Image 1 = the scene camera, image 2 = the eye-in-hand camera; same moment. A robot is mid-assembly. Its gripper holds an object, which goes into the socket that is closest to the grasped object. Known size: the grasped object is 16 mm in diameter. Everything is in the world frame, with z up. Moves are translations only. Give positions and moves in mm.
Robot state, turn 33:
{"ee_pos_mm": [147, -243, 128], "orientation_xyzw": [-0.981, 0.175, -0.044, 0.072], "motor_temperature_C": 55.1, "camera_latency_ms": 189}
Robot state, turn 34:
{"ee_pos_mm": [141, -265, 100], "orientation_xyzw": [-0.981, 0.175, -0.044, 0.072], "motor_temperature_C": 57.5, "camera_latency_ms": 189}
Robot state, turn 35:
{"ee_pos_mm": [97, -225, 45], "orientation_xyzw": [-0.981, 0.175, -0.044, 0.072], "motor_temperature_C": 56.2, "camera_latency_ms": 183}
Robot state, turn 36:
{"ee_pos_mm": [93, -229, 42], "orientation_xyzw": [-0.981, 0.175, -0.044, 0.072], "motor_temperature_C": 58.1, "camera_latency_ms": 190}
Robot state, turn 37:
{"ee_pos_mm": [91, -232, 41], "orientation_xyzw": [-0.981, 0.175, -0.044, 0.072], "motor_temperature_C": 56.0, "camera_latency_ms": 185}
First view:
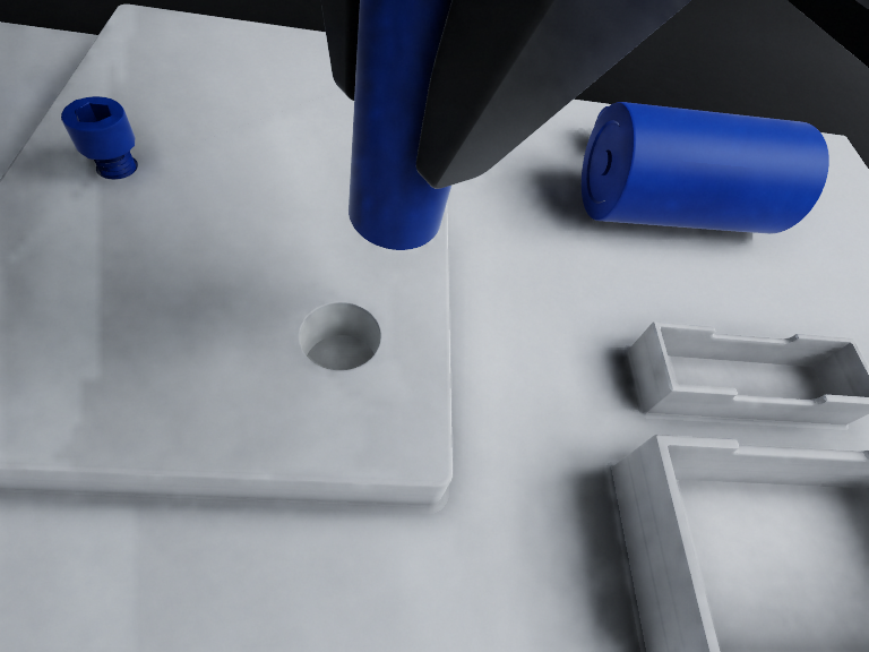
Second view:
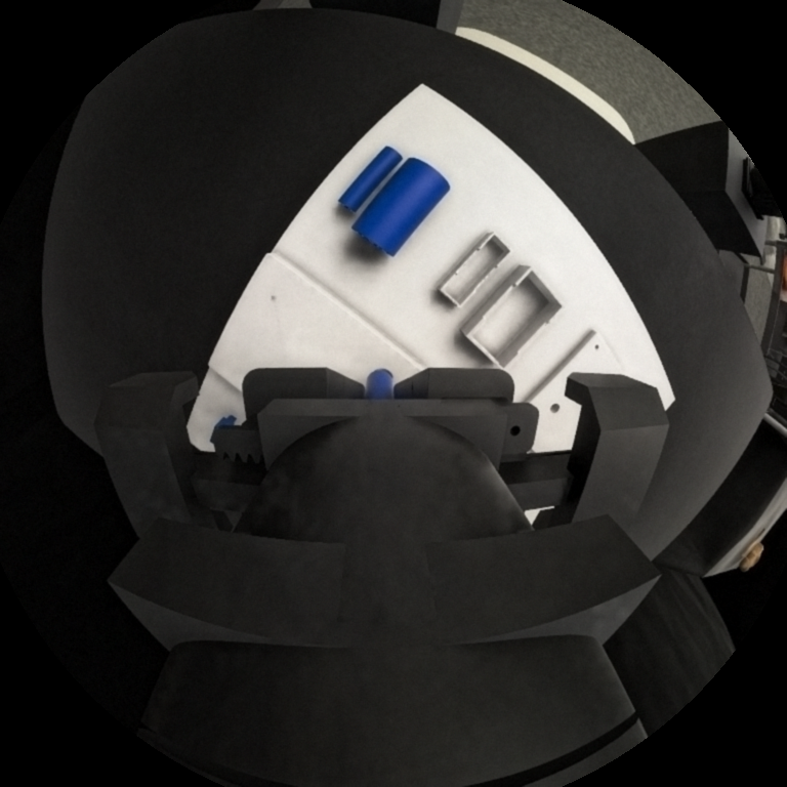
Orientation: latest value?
[-0.981, 0.175, -0.044, 0.072]

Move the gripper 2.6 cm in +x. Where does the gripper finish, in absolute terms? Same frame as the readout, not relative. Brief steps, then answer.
Now at [91, -232, 41]
Move by [26, 0, 0]
x: 91 + 26 = 117
y: -232 + 0 = -232
z: 41 + 0 = 41
So: [117, -232, 41]
